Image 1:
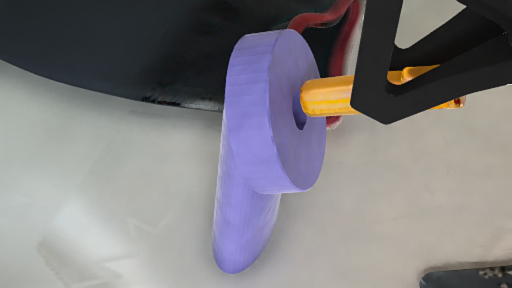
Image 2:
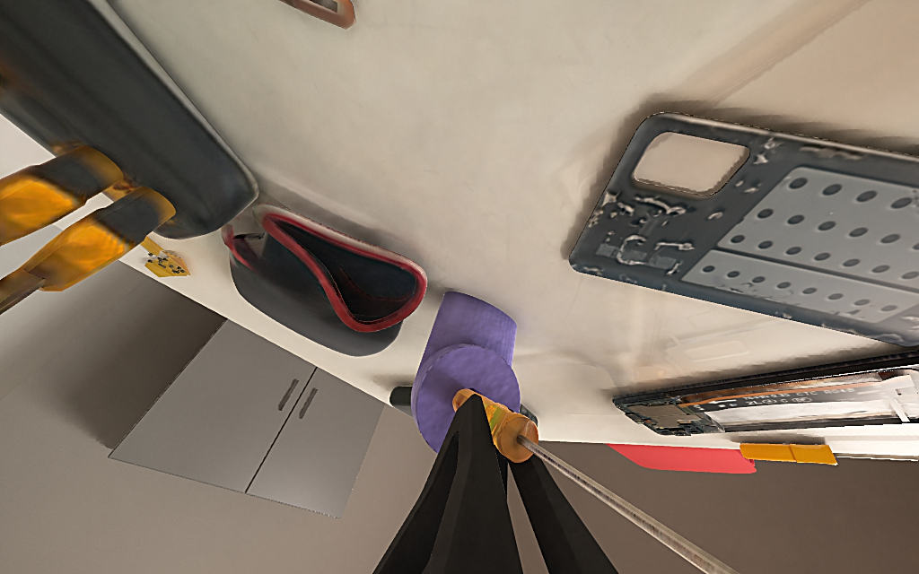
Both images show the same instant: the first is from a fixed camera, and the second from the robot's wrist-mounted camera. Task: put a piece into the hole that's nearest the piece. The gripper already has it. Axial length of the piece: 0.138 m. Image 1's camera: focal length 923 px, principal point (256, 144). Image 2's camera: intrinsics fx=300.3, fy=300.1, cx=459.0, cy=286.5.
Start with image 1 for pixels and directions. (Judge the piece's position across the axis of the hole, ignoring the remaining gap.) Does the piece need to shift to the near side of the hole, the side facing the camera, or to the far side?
near

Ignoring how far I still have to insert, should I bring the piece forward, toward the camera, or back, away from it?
I should bring it forward.

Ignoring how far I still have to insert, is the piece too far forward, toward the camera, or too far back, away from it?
It's too far back.

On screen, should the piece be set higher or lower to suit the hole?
lower

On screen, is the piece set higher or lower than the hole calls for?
higher

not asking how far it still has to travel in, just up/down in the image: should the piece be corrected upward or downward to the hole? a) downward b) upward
a
